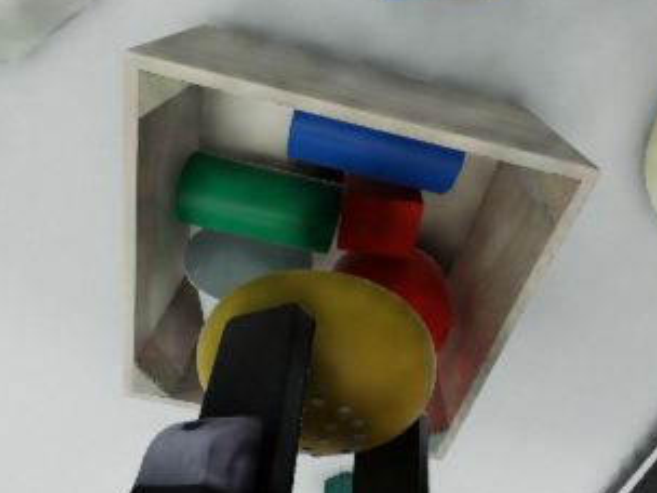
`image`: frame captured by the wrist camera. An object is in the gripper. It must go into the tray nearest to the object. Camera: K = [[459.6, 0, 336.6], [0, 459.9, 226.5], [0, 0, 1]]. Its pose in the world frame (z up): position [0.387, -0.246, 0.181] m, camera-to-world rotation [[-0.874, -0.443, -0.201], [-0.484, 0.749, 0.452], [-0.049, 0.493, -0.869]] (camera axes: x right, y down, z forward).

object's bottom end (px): (318, 349)
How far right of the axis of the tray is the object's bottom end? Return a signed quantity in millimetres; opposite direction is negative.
0.8
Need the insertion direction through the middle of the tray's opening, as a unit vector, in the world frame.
[0.00, 0.00, -1.00]
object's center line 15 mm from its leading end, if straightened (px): (313, 391)
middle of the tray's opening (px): (321, 304)
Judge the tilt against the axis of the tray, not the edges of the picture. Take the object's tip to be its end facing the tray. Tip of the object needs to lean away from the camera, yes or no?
Yes
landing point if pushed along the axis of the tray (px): (323, 305)
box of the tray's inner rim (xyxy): [132, 68, 587, 452]
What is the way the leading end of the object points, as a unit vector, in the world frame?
[0.05, -0.13, -0.99]
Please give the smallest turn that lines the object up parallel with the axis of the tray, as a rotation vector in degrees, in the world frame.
[7, 3, 0]
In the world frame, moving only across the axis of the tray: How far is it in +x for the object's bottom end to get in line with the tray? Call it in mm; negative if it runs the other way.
0.9
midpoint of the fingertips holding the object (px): (342, 355)
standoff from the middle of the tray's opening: 19.8 mm
